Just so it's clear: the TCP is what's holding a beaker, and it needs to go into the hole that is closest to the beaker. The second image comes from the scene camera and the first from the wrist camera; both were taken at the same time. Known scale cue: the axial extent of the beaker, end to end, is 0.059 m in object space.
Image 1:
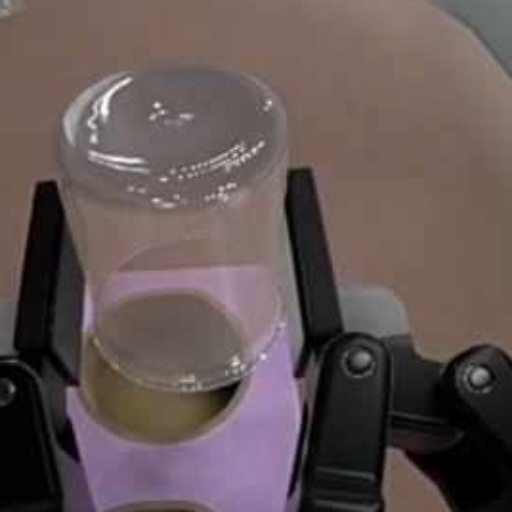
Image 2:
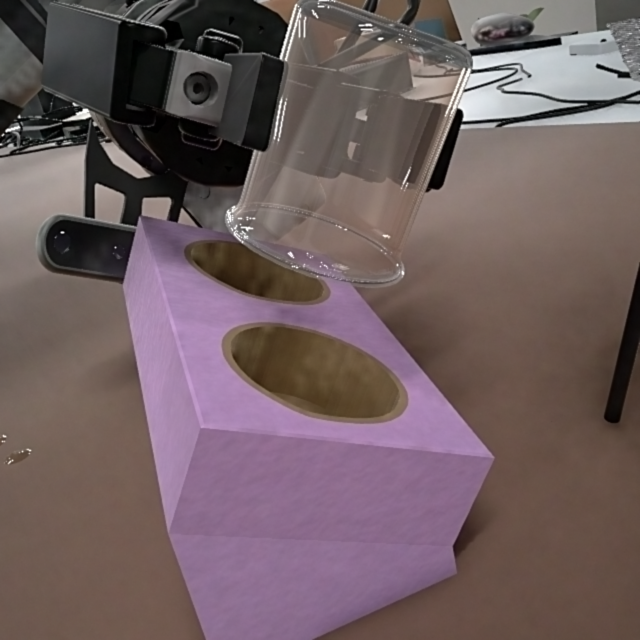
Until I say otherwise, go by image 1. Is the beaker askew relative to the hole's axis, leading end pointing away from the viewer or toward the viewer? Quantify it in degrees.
toward, 1.7 deg
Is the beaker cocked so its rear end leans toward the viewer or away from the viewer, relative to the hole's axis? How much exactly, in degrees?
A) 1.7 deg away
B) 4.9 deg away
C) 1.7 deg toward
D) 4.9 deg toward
A
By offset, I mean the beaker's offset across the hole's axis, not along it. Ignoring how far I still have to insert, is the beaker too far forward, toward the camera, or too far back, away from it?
It's too far forward.
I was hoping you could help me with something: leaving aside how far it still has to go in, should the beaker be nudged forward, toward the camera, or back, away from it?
back
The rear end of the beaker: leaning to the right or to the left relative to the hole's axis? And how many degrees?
right, 1.2 deg
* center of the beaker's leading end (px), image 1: (188, 304)
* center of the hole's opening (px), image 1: (162, 359)
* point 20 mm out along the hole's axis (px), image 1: (153, 324)
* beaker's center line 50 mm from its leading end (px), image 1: (171, 146)
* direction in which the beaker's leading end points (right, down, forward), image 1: [0.08, 0.79, 0.60]
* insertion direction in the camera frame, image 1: [0.09, 0.77, 0.63]
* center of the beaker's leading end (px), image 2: (314, 246)
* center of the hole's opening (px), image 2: (315, 369)
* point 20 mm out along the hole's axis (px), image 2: (338, 306)
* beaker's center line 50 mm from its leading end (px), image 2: (377, 57)
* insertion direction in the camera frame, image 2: [-0.31, 0.88, 0.35]
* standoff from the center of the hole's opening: 34 mm
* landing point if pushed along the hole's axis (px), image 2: (277, 357)
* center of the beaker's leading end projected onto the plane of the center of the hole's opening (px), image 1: (198, 368)
